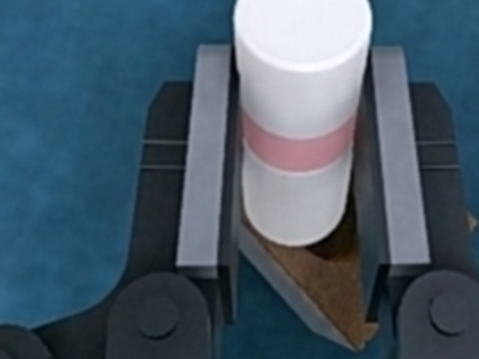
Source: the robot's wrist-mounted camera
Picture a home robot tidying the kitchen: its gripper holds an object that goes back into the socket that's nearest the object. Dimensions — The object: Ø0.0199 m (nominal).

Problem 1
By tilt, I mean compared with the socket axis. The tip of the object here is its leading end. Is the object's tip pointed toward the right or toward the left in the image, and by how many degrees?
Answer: Toward the right, 7°

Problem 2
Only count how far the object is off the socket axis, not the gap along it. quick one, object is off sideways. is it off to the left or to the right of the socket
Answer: to the left

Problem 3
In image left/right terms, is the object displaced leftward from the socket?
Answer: Yes

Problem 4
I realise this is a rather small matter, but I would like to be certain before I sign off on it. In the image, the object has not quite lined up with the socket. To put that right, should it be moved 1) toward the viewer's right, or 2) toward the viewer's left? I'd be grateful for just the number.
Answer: 1

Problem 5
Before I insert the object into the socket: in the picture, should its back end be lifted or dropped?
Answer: Dropped

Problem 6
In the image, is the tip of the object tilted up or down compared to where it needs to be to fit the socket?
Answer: down

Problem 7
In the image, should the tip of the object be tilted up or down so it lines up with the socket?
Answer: up
